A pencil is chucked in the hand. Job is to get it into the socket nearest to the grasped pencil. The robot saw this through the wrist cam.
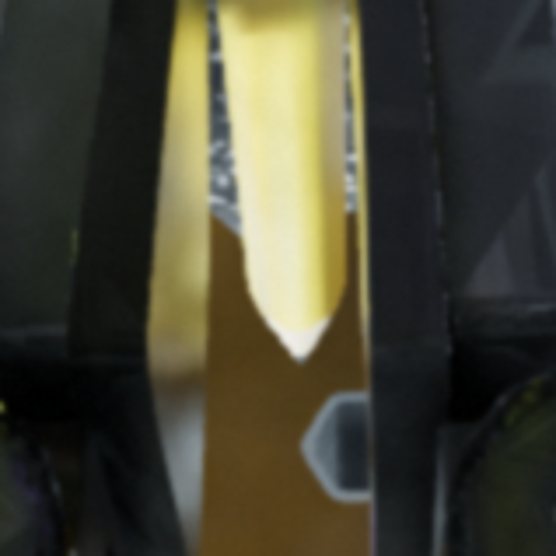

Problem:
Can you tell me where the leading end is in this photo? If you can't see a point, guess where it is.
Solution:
(301, 361)
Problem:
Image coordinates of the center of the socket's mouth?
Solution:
(366, 444)
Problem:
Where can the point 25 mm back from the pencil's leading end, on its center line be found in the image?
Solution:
(294, 232)
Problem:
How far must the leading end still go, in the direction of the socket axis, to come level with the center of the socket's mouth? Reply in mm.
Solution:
6 mm
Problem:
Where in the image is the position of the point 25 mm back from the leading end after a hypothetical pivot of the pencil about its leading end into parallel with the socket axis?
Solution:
(290, 163)
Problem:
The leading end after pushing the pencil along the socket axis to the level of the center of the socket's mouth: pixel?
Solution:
(304, 401)
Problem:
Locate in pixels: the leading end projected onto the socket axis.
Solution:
(365, 404)
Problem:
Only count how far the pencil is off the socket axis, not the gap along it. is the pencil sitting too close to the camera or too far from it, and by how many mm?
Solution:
too far from the camera, 4 mm
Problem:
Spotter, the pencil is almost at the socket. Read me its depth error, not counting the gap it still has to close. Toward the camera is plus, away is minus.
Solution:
-4 mm
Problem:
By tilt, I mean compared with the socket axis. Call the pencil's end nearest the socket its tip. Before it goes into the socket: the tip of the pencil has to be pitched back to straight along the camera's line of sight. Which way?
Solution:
Toward the lens
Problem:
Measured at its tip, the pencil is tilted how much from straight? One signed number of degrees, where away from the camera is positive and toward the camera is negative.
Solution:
+13.5°
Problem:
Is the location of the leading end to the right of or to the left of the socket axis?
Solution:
left
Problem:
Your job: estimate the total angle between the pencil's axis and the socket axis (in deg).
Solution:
13.5
